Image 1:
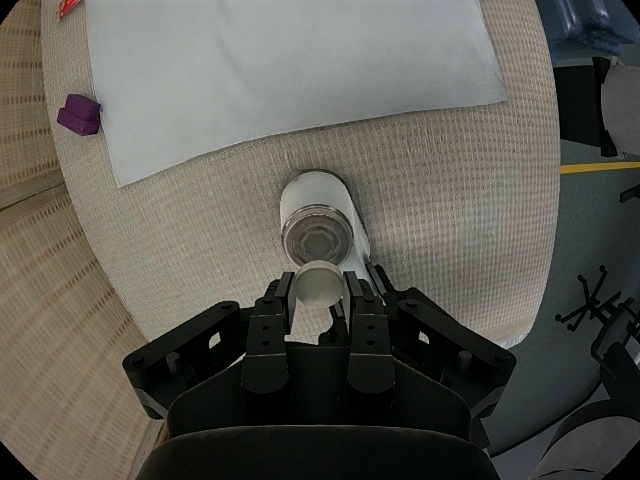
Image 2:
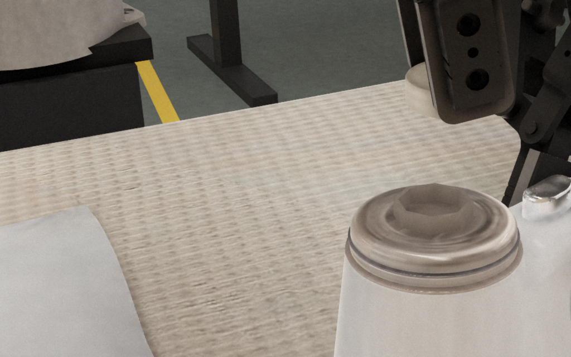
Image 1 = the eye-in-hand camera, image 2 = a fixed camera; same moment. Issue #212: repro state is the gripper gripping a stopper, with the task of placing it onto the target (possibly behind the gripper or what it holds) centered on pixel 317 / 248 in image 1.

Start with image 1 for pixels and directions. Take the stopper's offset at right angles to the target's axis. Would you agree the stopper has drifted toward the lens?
No
